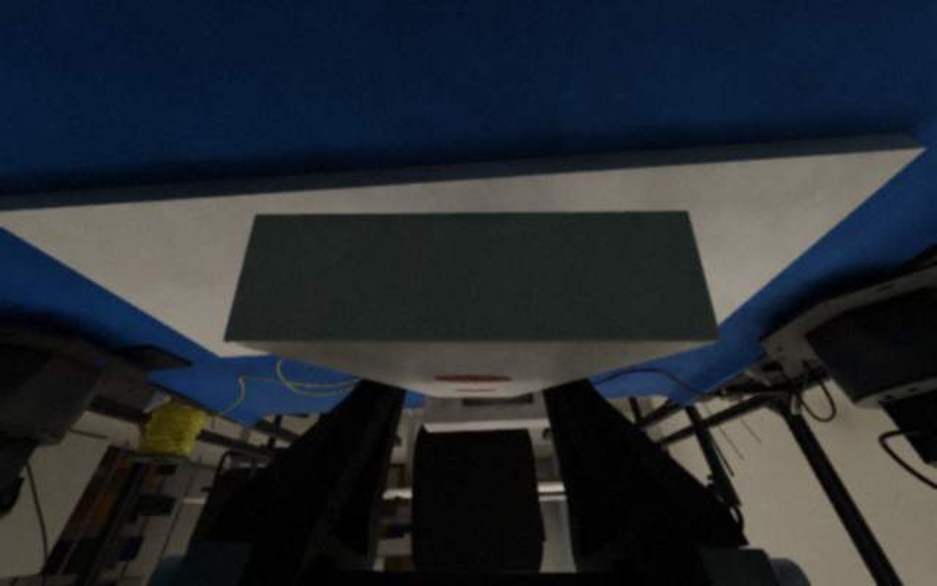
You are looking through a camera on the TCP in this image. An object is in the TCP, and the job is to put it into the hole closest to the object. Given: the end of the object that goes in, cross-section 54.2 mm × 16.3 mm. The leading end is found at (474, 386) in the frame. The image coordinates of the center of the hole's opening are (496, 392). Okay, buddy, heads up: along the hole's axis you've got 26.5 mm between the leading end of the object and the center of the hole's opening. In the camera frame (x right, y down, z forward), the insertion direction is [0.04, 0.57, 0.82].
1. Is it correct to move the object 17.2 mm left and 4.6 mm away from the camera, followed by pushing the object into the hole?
Not yet. That move goes the wrong way. Swing the object's back end 15° away from the camera, pivoting on its leading end. Turn it 2° counterclockwise, as seen from its back end. Shift the object 17.2 mm right and 4.6 mm away from the camera. Then slide it straight in.
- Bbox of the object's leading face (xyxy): [438, 374, 511, 397]
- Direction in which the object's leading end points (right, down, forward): [0.02, 0.33, 0.94]
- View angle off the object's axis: 3°
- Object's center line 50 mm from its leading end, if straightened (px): (472, 359)
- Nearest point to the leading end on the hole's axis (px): (497, 380)
